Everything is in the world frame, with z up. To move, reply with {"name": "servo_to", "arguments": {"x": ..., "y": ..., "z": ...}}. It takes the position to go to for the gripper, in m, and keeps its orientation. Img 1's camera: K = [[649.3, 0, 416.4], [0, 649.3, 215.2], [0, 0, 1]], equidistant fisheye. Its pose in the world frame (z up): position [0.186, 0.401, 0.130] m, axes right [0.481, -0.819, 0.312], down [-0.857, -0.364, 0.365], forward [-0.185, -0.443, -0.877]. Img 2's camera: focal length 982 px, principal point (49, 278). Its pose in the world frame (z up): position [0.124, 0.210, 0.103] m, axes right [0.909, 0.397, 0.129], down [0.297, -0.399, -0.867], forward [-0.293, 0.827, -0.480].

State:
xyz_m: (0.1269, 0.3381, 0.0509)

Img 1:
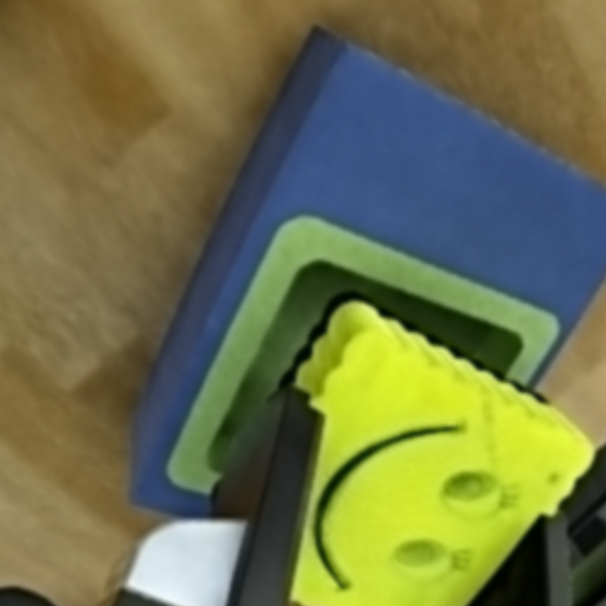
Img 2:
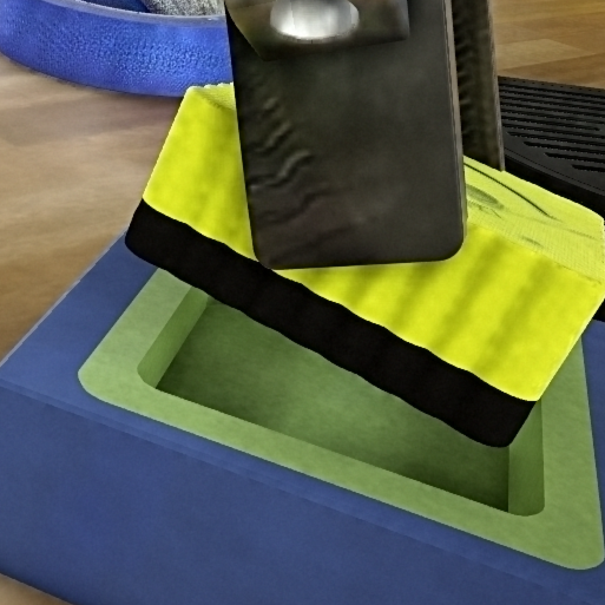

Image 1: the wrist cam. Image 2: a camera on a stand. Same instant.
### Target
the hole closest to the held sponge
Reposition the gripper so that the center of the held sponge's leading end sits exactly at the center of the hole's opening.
{"name": "servo_to", "arguments": {"x": 0.1309, "y": 0.3411, "z": 0.0417}}
